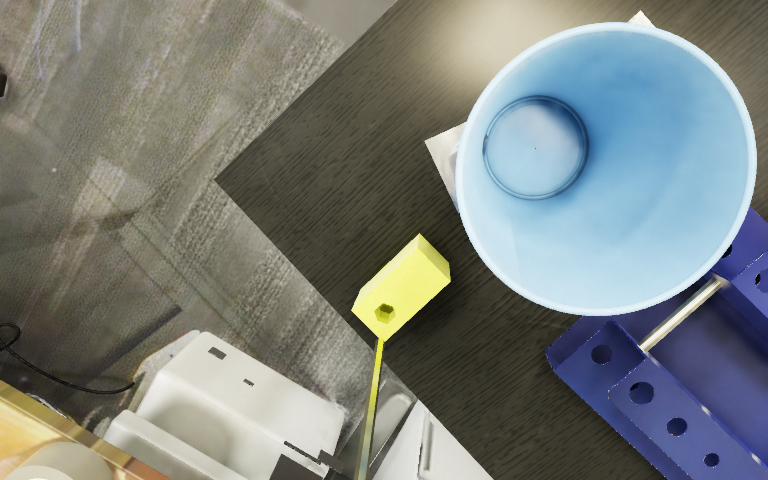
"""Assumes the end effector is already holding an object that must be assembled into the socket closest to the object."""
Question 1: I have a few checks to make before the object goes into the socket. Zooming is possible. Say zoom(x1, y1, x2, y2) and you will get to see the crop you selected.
zoom(330, 300, 430, 400)
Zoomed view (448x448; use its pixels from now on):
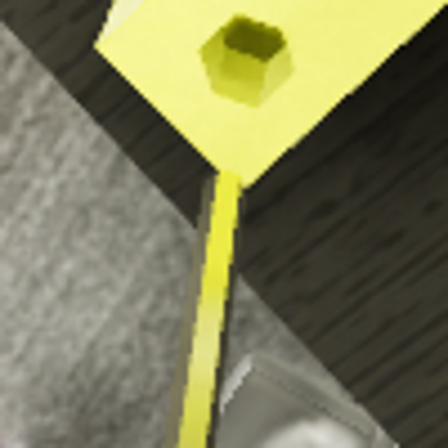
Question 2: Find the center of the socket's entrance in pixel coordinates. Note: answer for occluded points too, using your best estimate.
(246, 61)
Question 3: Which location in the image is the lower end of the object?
(226, 184)
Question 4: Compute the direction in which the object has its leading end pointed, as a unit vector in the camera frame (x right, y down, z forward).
[0.09, -0.33, 0.94]
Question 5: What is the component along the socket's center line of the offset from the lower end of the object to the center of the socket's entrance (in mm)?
15.5
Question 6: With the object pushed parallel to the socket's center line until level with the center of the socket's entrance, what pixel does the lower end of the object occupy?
(238, 134)
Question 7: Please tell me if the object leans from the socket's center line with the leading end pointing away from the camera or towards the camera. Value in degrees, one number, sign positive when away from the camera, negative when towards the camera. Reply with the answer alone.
-8
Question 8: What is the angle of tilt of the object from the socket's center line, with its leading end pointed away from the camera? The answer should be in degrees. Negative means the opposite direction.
-8
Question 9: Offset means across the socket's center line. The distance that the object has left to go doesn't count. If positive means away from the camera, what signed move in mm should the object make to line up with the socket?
-8.6 mm
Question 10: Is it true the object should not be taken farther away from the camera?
Yes
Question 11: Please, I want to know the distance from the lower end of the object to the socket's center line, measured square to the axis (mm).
8.6
